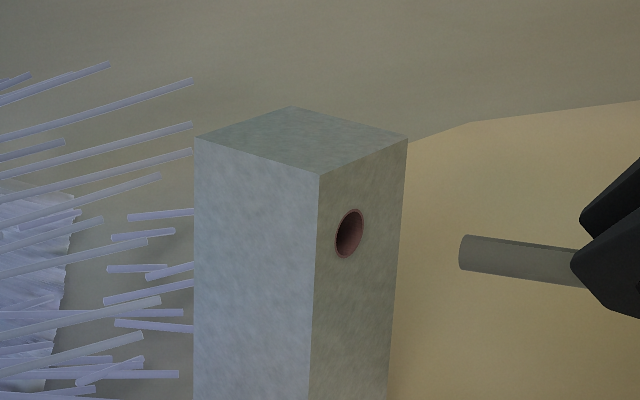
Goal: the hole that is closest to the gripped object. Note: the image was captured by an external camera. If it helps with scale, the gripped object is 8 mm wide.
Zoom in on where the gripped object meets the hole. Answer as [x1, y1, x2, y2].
[270, 30, 640, 400]
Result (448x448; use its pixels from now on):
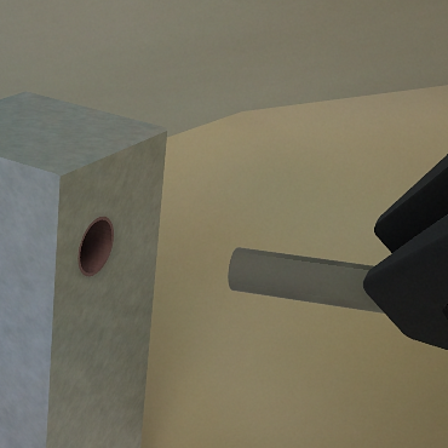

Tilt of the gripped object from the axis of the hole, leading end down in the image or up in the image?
down

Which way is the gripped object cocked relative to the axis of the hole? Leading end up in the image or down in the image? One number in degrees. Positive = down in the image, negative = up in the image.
9

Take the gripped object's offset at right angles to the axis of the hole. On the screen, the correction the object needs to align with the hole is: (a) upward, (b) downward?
(b) downward

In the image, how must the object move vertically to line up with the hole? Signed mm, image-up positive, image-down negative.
-4.1 mm

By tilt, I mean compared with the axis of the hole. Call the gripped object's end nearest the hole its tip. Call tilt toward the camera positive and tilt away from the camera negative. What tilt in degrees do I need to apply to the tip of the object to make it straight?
-9°

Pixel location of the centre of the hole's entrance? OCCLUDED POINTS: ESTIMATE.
(96, 246)

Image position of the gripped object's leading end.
(233, 268)

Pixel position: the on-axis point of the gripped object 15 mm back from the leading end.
(315, 280)

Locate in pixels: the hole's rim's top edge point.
(104, 220)

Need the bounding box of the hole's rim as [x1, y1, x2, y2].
[80, 220, 111, 273]

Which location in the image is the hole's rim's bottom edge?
(87, 273)

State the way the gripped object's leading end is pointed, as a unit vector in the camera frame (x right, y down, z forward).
[-0.91, -0.12, 0.39]

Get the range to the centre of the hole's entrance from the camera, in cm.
24.0 cm

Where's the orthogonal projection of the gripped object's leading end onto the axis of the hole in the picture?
(226, 289)

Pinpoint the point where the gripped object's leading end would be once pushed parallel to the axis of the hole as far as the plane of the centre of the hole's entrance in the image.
(102, 226)
